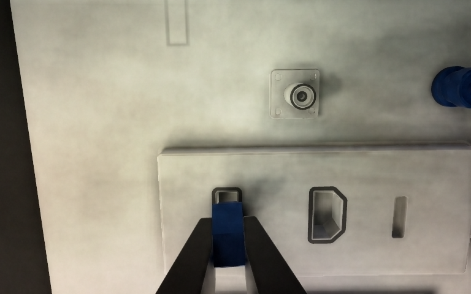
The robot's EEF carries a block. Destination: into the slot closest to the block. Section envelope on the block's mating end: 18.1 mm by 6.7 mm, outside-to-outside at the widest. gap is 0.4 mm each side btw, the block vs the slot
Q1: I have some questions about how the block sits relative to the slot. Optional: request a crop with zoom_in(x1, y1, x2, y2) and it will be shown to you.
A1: zoom_in(170, 154, 310, 294)
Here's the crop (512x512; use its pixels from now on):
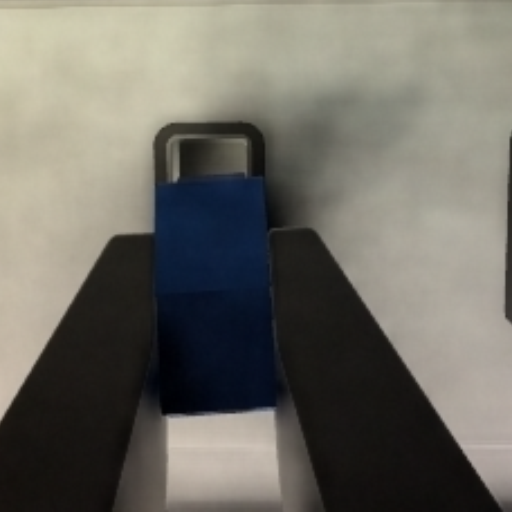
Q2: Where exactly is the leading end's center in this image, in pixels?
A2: [217, 265]
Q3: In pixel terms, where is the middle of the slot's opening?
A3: [210, 230]
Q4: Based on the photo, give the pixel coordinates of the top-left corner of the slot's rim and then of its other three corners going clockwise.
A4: [171, 139], [246, 138], [249, 317], [176, 318]
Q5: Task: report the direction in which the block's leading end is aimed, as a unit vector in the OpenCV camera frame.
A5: [-0.01, -0.03, 1.00]
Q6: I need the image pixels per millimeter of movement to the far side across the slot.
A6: 9.1
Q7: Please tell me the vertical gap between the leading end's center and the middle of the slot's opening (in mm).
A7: 4.5
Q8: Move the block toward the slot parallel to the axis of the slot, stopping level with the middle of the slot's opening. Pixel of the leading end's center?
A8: [218, 246]
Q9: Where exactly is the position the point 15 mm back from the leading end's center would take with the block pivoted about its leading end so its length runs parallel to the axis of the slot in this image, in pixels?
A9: [213, 341]
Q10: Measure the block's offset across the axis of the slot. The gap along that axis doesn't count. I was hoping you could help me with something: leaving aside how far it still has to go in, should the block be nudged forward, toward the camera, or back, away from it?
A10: forward
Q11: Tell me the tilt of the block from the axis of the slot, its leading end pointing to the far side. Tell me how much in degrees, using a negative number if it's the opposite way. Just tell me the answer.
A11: 11
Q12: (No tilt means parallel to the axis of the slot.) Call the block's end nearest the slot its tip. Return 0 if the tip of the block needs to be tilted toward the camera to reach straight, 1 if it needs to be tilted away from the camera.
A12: 0
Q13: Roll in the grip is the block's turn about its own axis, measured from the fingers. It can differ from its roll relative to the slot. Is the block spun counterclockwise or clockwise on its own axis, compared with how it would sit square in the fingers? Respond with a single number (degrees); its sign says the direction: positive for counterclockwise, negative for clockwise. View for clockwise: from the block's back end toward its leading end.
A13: 1
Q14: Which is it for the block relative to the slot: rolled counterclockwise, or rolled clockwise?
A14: counterclockwise
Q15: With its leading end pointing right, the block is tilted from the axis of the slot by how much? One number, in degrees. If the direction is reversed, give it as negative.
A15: 0
